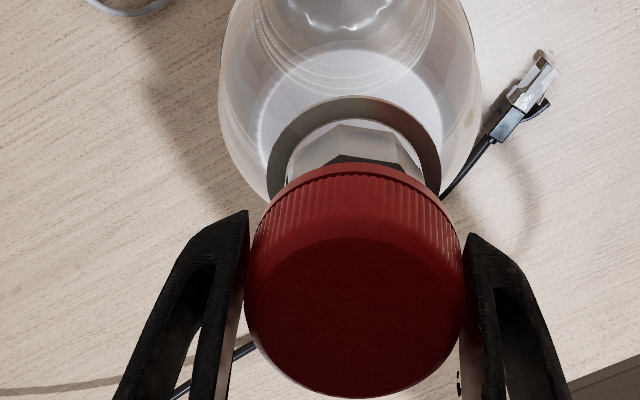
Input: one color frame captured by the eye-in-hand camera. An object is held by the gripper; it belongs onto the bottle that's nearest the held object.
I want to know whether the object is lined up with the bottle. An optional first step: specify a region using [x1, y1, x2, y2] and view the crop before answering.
[190, 70, 520, 400]
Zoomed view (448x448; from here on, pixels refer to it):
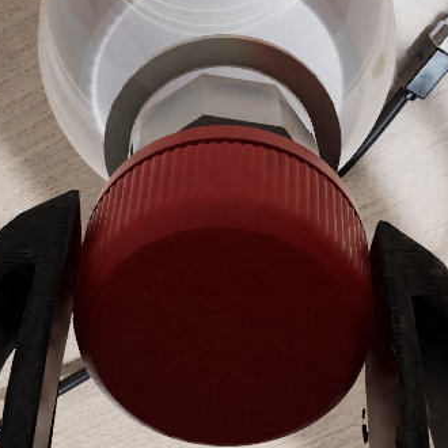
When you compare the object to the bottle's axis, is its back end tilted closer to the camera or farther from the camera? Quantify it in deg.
0°
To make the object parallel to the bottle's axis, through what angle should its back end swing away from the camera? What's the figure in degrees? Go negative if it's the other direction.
0
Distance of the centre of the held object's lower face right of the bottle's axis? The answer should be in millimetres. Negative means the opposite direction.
-0.3
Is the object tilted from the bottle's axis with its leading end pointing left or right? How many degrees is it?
Right, 3°
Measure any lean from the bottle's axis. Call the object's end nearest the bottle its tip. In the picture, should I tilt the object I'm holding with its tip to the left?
Yes
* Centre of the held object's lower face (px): (225, 249)
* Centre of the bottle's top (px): (225, 205)
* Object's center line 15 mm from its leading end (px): (221, 330)
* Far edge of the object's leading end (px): (231, 359)
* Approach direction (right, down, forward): [0.01, -0.47, 0.89]
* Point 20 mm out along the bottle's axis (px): (230, 294)
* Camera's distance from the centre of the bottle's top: 13.2 cm
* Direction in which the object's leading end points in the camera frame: [0.07, -0.47, 0.88]
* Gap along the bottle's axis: 15.9 mm
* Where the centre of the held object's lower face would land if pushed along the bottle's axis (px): (221, 182)
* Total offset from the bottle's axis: 3.4 mm
